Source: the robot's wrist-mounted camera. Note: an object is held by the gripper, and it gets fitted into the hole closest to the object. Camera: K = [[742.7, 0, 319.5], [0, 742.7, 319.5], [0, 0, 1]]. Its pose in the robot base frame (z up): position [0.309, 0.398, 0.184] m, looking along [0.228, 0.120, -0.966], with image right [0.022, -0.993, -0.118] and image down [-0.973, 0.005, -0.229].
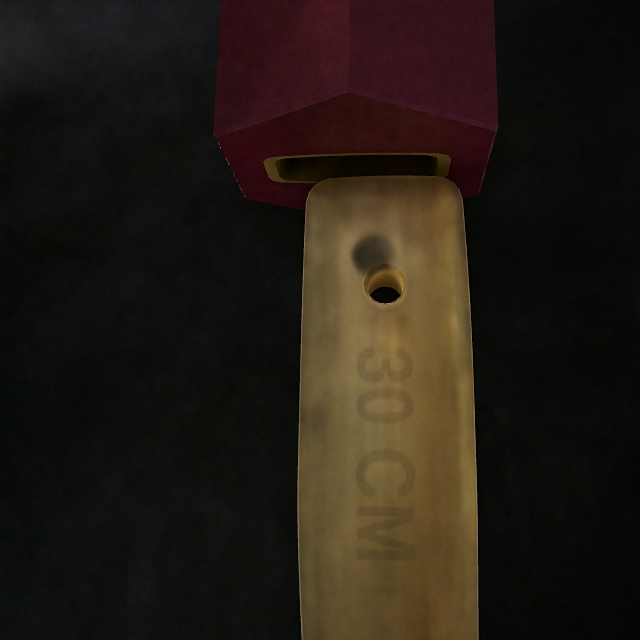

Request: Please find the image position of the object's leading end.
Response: [382, 184]
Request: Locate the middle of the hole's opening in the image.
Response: [356, 168]
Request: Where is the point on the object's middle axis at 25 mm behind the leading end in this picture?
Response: [383, 328]
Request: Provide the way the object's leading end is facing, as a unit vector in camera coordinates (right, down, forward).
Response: [0.02, -0.95, 0.32]
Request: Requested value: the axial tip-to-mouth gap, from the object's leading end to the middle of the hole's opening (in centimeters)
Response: 0.19
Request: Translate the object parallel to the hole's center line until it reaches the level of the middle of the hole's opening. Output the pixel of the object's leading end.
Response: [382, 174]
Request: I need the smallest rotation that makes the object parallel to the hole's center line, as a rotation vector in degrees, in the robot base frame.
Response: [0, -5, -1]
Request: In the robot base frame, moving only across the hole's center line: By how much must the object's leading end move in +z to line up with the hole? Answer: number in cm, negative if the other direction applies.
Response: 0.24
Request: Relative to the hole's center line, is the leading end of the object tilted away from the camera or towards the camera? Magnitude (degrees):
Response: 5 deg away
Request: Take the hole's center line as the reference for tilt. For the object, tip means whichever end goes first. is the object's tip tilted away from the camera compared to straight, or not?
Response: yes
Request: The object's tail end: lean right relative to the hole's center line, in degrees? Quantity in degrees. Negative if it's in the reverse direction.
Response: 0
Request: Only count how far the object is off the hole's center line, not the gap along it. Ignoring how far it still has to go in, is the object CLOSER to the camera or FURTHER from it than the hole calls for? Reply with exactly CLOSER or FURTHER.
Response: FURTHER
